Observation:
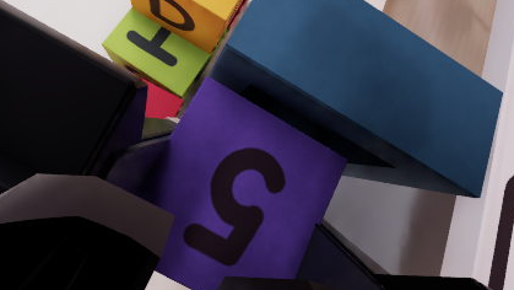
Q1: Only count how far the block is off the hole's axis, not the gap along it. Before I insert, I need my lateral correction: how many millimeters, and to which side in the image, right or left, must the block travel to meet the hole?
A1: 13.0 mm, right
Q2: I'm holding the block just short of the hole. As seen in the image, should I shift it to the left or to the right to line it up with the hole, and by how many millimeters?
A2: To the right, 13.0 mm
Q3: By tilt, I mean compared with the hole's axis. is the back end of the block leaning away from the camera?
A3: yes
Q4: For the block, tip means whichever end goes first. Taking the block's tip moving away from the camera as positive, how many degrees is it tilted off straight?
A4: -4°
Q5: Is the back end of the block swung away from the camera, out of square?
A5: Yes
